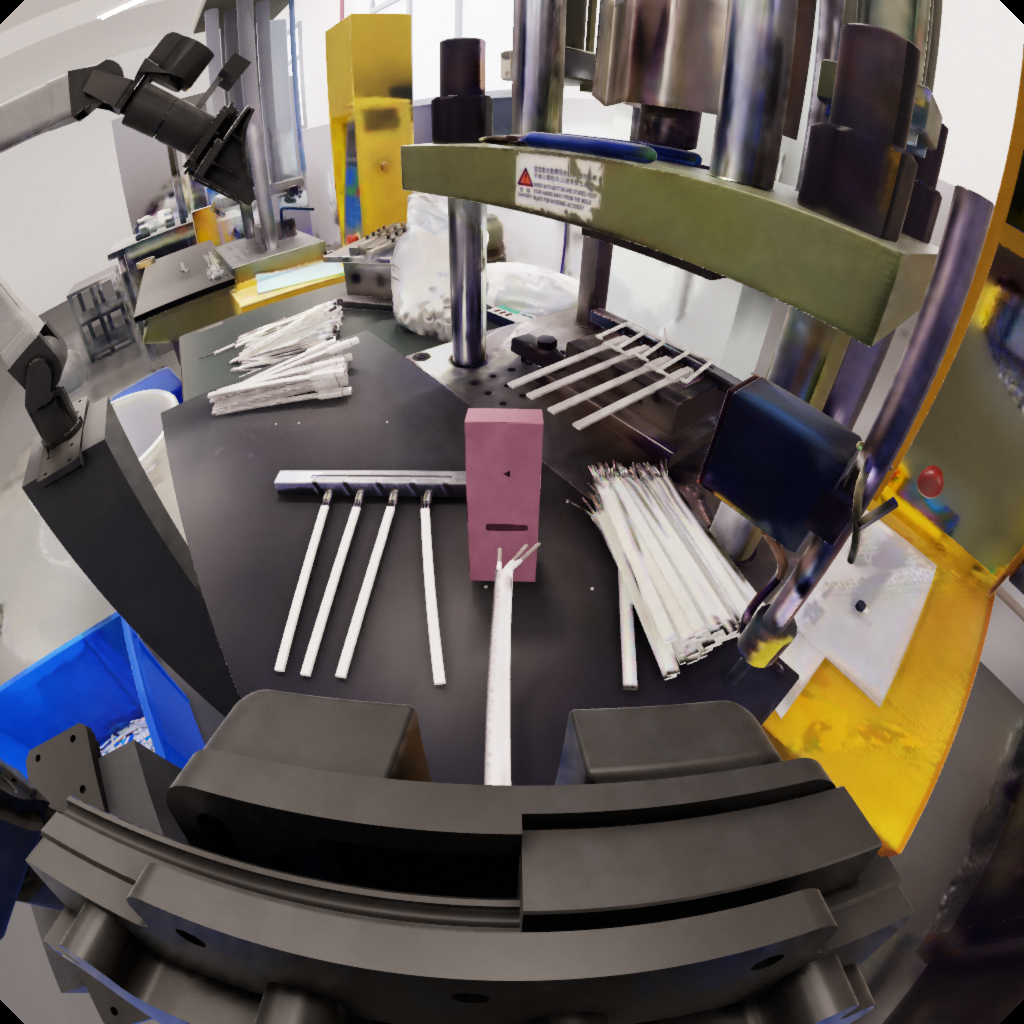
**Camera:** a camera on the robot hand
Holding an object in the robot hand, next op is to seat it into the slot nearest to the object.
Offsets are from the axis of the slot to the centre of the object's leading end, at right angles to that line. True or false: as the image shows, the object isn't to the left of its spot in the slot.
True

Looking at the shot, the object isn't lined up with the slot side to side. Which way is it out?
Right

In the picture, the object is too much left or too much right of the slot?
Too much right

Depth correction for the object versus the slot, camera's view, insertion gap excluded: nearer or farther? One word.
farther

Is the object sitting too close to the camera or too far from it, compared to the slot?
Too close

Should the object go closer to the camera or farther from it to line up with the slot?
Farther
